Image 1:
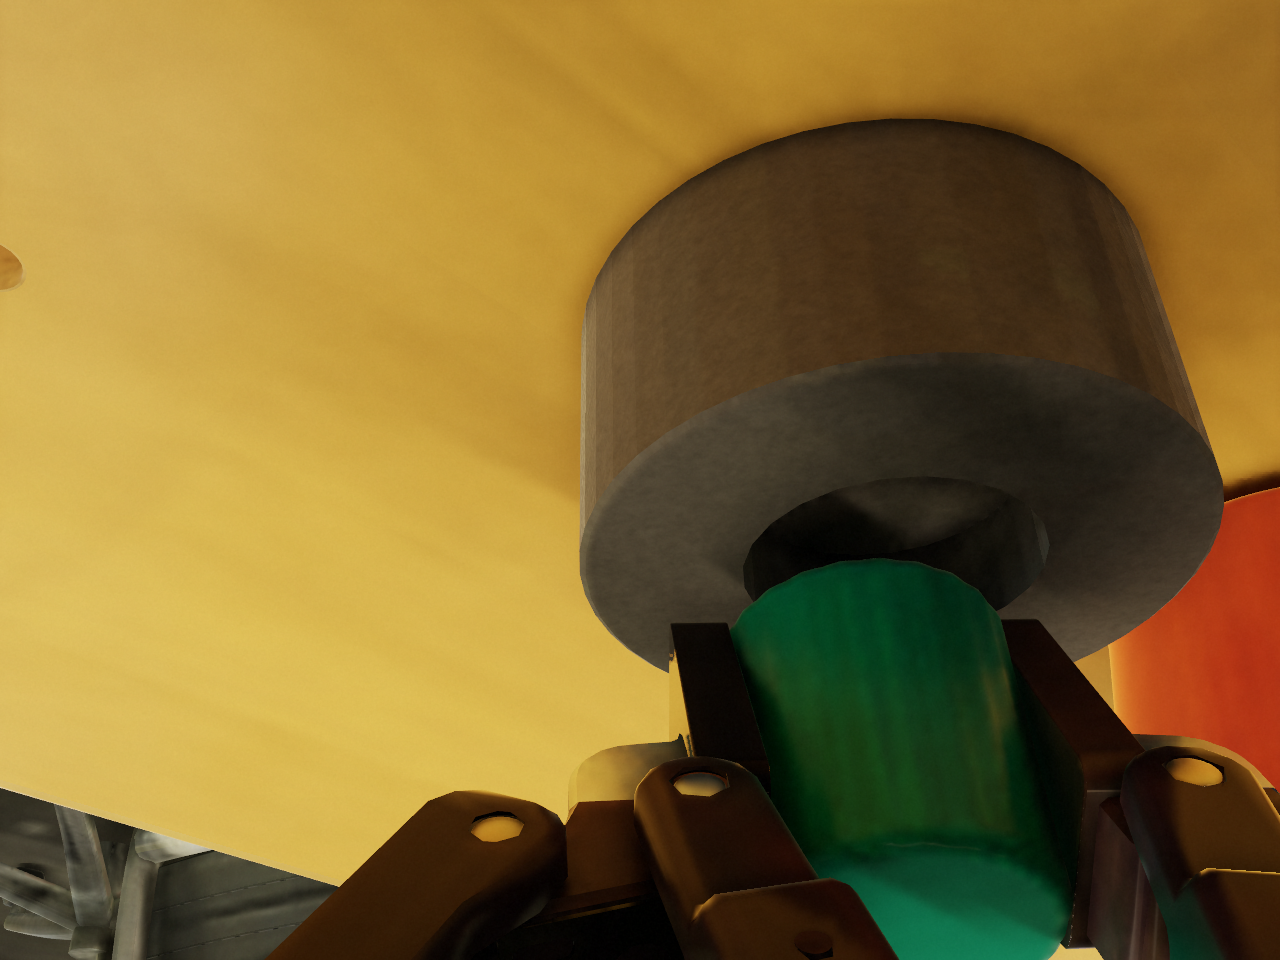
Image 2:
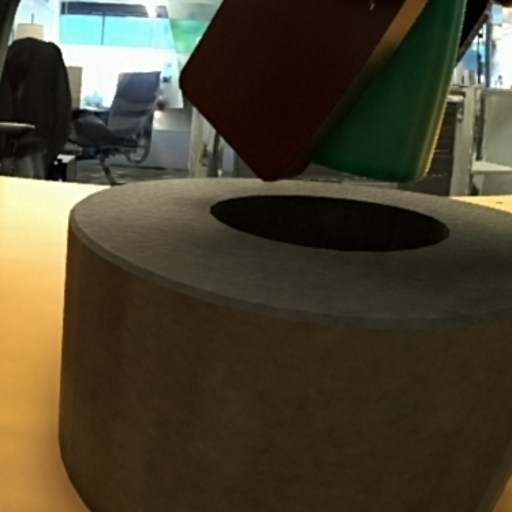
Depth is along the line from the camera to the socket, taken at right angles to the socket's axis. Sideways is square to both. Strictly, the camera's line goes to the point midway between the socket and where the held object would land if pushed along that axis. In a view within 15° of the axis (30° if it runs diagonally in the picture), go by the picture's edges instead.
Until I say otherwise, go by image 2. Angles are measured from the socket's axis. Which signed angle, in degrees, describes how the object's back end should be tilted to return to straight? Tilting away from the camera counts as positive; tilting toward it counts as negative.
+5°

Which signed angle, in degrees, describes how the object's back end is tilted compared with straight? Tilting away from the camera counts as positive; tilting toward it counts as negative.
-5°

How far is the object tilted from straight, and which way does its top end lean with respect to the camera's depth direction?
5 degrees, top end toward the camera

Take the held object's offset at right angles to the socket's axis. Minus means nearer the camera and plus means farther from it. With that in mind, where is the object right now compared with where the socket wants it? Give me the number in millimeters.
+6.1 mm

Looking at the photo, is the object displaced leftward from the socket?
Yes

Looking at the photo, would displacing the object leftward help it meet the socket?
No

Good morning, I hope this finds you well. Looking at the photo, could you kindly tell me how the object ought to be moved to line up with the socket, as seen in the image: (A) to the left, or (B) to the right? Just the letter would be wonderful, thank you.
B

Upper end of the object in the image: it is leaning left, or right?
right

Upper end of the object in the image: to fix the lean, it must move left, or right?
left

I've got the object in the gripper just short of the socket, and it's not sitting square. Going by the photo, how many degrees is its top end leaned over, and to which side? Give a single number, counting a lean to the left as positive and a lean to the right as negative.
-12°
